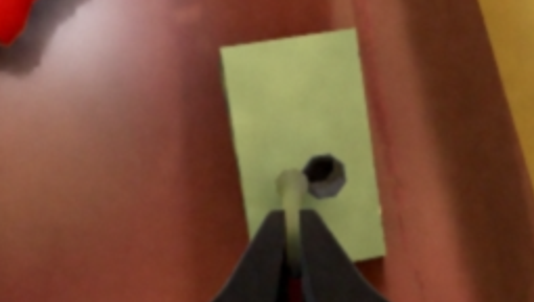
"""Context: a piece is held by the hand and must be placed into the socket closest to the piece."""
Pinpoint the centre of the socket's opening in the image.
(323, 176)

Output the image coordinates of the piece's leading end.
(291, 182)

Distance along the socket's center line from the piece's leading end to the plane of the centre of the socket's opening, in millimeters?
Unclear when looking along the axis: roughly 0 to 6 mm. A side view would help.

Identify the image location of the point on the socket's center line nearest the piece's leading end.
(324, 177)

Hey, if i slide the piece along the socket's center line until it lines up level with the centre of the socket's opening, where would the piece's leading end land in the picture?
(291, 181)

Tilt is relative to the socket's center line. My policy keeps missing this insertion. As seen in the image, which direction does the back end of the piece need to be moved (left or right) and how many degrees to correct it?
Right, 4 degrees

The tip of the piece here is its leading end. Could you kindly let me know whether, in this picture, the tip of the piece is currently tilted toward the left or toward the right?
The tip is tilted toward the right.

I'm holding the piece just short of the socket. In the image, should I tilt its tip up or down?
Down

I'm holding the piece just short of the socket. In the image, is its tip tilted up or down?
Up

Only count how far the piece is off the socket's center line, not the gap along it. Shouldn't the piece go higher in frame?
Yes

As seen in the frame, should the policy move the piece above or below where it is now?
Above

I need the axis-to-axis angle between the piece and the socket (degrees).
10°
